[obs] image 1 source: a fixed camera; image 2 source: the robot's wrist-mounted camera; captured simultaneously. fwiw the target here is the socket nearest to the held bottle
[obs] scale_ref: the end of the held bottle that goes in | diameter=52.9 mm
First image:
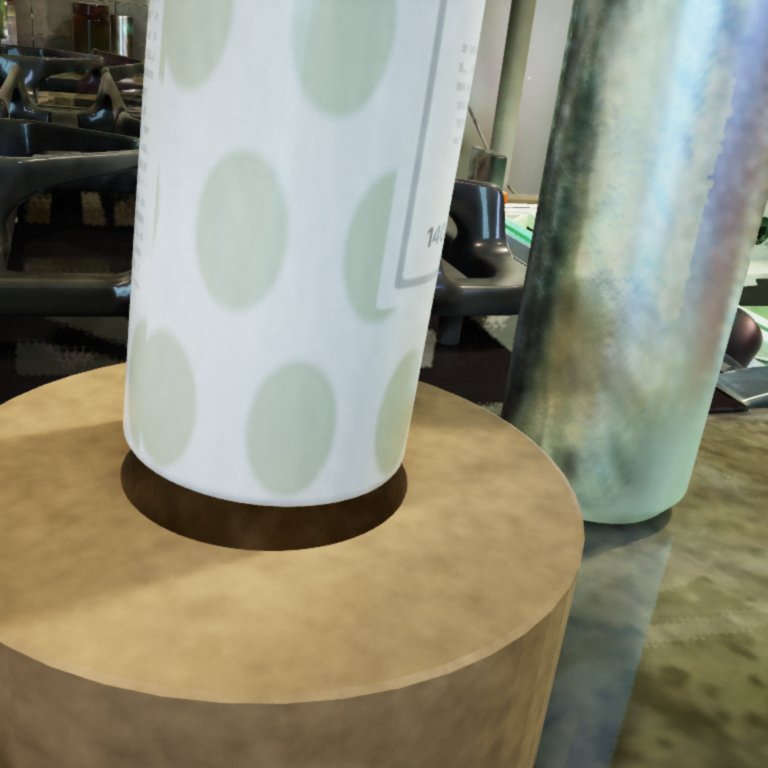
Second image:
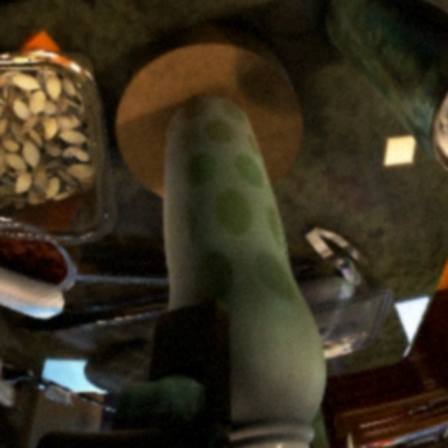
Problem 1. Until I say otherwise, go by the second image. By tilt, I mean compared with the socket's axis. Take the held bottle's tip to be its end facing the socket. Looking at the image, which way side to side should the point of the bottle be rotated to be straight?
Right
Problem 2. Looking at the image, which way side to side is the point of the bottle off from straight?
Left
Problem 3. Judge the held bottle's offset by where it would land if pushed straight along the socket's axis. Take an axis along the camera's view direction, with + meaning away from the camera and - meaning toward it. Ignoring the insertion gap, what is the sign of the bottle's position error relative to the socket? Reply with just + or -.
-
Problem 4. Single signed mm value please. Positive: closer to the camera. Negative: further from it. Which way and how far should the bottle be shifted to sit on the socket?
-3
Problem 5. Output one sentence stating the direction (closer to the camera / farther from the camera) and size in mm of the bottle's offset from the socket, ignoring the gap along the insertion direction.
The bottle is 3 mm closer to the camera.
